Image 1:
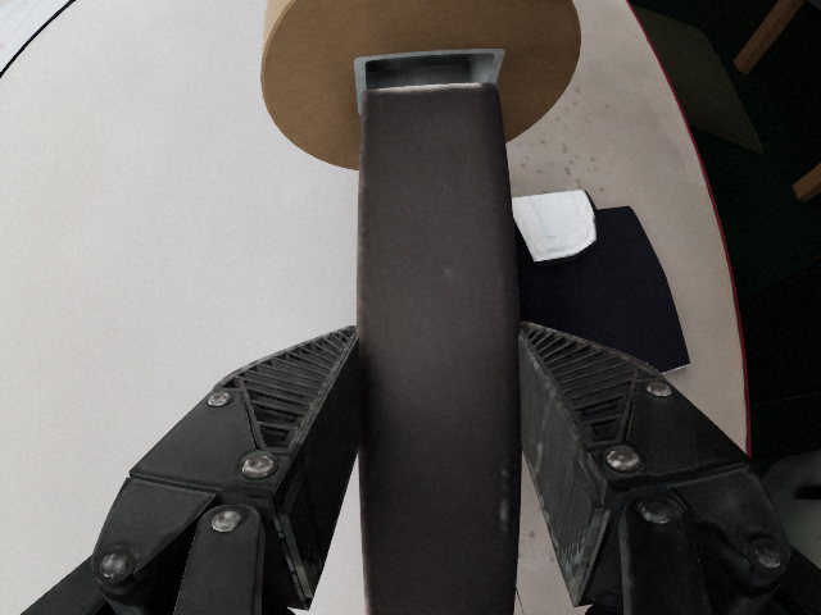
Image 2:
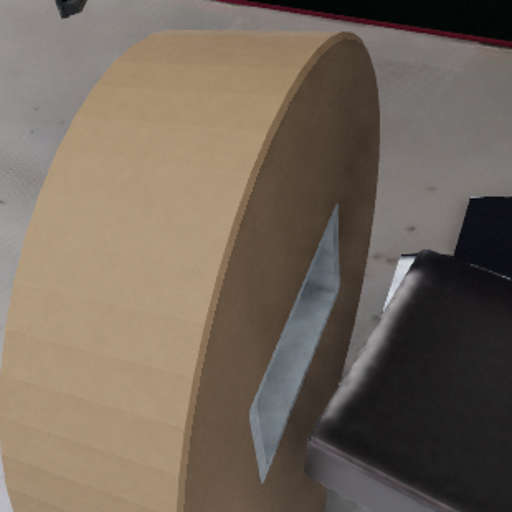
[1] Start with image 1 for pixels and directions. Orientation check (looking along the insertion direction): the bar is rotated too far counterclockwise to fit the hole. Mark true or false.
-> True

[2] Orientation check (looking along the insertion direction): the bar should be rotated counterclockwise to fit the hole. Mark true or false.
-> False

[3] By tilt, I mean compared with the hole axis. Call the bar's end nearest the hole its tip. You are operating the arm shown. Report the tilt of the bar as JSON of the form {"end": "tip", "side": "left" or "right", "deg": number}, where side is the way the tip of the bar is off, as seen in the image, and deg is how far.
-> {"end": "tip", "side": "right", "deg": 12}

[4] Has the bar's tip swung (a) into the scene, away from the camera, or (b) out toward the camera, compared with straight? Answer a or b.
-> b

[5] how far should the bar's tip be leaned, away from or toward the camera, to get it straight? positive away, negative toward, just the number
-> +6°

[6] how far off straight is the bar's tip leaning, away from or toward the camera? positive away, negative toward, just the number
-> -6°

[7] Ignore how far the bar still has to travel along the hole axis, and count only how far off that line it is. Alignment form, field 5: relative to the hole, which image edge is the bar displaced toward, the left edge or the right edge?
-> Left edge

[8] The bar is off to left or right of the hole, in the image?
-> Left
